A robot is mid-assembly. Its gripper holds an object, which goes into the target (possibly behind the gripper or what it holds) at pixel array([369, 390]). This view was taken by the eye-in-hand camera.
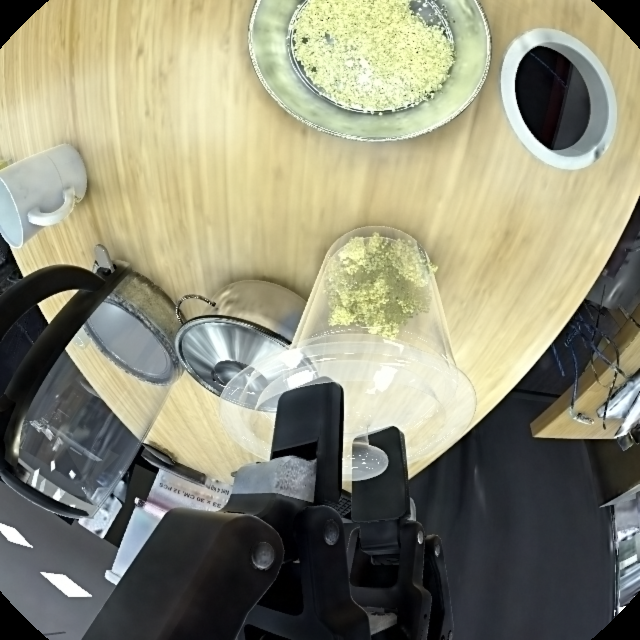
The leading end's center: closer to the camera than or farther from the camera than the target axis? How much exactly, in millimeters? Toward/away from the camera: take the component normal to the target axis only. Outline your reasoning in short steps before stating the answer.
Leading end at (347, 400), target at (369, 390)
Gap along the axis ≈ 20.8 mm
Pushed straight in, it lands at (353, 359)
Its miss has a component of 29.7 px closer to the camera
Scale that way ≈ 1.31 px/mm
Offset = 29.7 / 1.31 = 22.7 mm
Final answer: 22.7 mm closer

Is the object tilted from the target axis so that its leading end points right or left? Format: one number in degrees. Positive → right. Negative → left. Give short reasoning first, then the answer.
Leading end at (347, 400)
20 mm back along its center line: (348, 448)
If it were straight, that would be at (339, 448)
The difference has a component of 8.6 px right
At about 2.91 px/mm, that's 8.6 / 2.91 = 3.0 mm
Its back end leans asin(3.0 / 20) = 9° that way, so its leading end points left
Final answer: -9

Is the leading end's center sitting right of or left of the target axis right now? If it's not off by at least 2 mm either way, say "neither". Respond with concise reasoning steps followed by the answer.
Leading end at (347, 400), target at (369, 390)
Gap along the axis ≈ 20.8 mm
Pushed straight in, it lands at (353, 359)
Its miss has a component of 19.1 px left
Scale that way ≈ 2.19 px/mm
Offset = 19.1 / 2.19 = 8.7 mm
Final answer: Left

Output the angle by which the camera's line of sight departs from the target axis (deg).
56

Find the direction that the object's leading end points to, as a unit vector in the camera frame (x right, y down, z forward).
[0.03, -0.67, 0.74]

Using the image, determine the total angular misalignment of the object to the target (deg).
9
